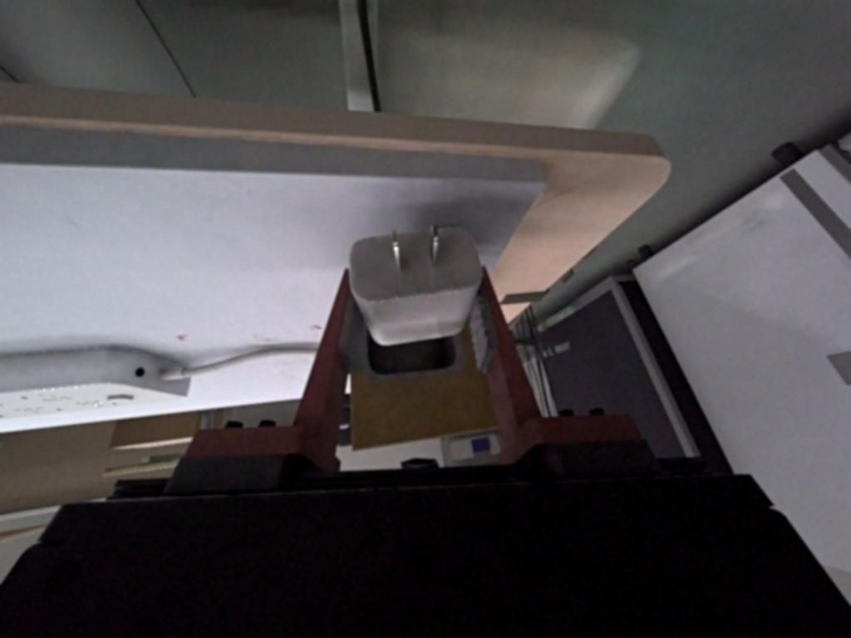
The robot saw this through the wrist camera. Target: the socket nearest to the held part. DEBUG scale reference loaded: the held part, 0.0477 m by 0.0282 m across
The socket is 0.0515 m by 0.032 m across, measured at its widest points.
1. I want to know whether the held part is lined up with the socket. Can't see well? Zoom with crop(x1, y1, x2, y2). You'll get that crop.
crop(330, 190, 580, 440)
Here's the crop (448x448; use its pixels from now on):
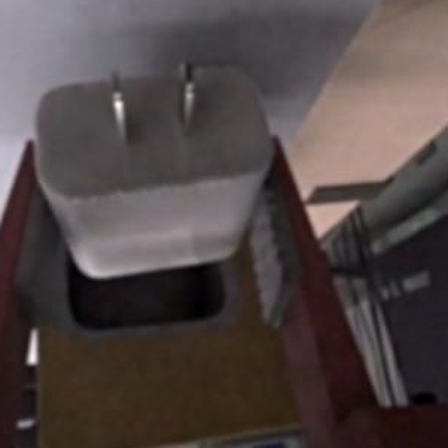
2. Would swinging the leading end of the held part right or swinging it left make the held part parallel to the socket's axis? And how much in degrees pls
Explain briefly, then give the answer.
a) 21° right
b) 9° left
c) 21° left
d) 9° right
Leading end at (155, 226)
50 mm back along its center line: (152, 121)
If it were straight, that would be at (193, 125)
The difference has a component of 39.4 px left
At about 5.01 px/mm, that's 39.4 / 5.01 = 7.9 mm
Its rear end leans asin(7.9 / 50) = 9° that way, so its leading end points right
Final answer: b
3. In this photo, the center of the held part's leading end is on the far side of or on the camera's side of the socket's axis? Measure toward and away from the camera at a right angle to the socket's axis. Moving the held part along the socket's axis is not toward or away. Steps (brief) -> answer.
Leading end at (155, 226), socket at (147, 276)
Gap along the axis ≈ 21.7 mm
Pushed straight in, it lands at (145, 252)
Its miss has a component of 21.3 px away from the camera
Scale that way ≈ 2.83 px/mm
Offset = 21.3 / 2.83 = 7.5 mm
Final answer: far side
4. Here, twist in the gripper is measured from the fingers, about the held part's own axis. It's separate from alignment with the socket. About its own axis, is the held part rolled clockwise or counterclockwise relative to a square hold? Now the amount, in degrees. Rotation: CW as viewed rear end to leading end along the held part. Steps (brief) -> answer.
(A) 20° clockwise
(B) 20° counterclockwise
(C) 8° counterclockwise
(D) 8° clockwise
Across its leading end, its midline runs from (75, 238) to (232, 215)
Square in the fingers, that would run from (75, 228) to (234, 224)
So it's rolled about 8° counterclockwise
Final answer: C
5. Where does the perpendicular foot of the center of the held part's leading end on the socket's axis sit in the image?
(157, 253)
